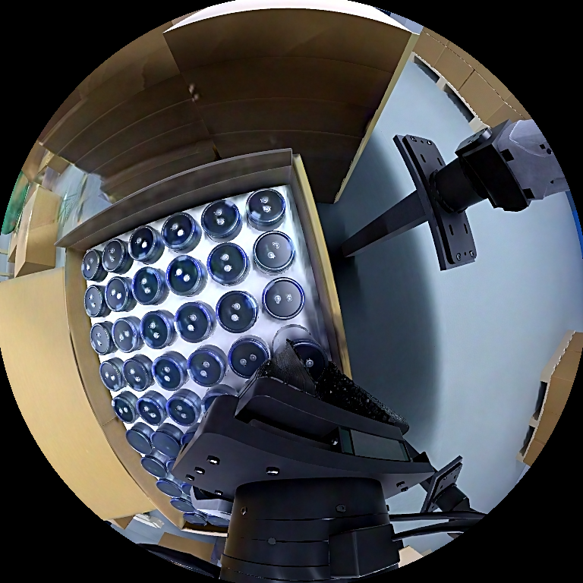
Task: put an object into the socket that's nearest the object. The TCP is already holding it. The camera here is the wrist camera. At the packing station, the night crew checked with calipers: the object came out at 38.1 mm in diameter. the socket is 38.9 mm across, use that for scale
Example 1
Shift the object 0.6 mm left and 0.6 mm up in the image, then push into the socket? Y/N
No. That move goes the wrong way. Swing the object's tail end 3° up in the image, pivoting on its leading end. Move the object 0.6 mm right and 0.6 mm up in the image. Then push it straight in.
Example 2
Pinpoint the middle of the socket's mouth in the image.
[292, 343]
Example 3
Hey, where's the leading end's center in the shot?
[293, 346]
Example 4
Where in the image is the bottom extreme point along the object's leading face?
[293, 365]
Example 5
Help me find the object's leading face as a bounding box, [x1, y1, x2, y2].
[273, 327, 313, 365]
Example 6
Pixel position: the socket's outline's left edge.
[272, 344]
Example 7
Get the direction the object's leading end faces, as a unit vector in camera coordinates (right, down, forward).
[-0.14, -0.03, 0.99]
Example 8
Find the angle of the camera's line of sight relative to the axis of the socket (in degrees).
15°
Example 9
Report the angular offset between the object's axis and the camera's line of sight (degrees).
19°
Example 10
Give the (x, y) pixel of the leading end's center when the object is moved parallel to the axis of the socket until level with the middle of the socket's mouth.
[292, 344]
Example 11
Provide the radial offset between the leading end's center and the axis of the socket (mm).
0.9 mm
